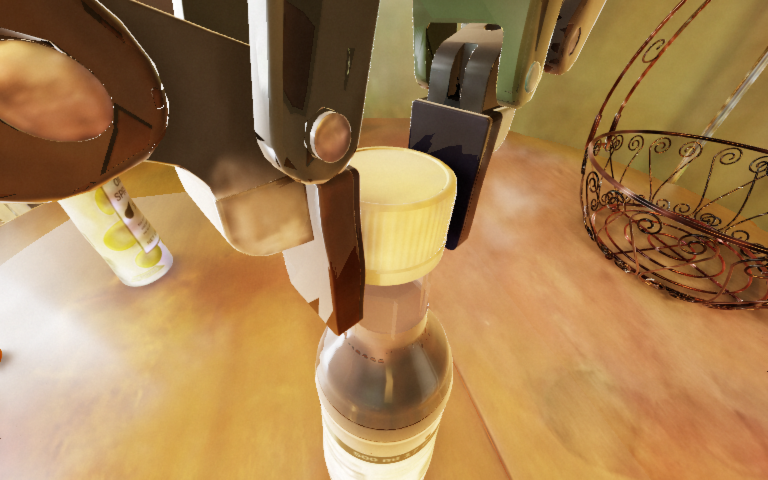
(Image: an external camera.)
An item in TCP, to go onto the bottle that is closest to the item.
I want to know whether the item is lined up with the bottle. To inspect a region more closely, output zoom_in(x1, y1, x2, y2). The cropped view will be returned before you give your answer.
zoom_in(240, 130, 480, 370)
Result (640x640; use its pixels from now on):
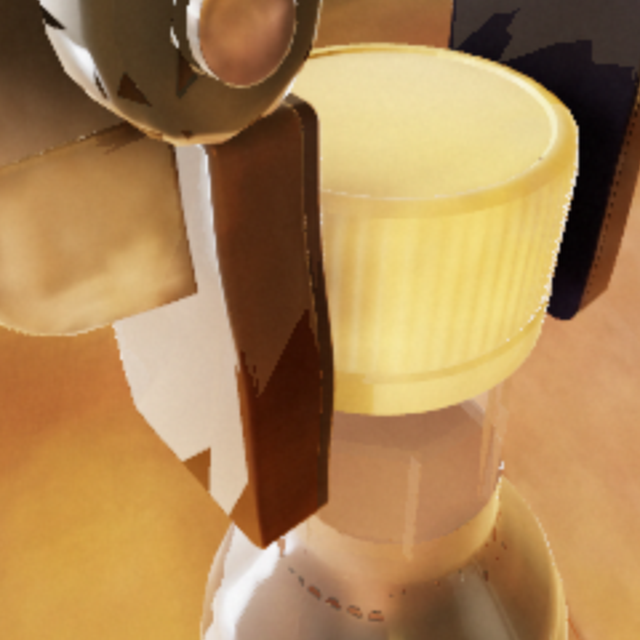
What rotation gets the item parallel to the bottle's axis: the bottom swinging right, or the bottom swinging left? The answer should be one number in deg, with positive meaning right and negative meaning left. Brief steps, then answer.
Bottom at [378, 291]
20 mm back along its center line: [383, 109]
If it were straight, that would be at [383, 112]
The difference has a component of 0.3 px right
At about 11.81 px/mm, that's 0.3 / 11.81 = 0.0 mm
Its top leans asin(0.0 / 20) = 0° that way
So: 0
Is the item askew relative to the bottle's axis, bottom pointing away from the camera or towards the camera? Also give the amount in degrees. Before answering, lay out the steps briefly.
If it were straight, the item would be seen about 49° from end-on
It's seen about 51° from end-on
Its top leans 51 - 49 = 2° away from the camera, so its bottom points towards the camera
So: towards, 2°
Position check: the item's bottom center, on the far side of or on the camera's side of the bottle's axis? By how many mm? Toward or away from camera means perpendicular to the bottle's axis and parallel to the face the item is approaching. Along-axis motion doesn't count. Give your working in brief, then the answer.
Bottom at [378, 291], bottle at [383, 352]
Gap along the axis ≈ 4.8 mm
Pushed straight on, it lands at [377, 325]
Its miss has a component of 26.3 px away from the camera
Scale that way ≈ 6.73 px/mm
Offset = 26.3 / 6.73 = 3.9 mm
So: far side, 3.9 mm
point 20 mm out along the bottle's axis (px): [389, 185]
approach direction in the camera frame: [-0.02, 0.76, 0.65]
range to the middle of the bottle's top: 7.7 cm
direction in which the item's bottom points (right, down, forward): [-0.02, 0.77, 0.63]
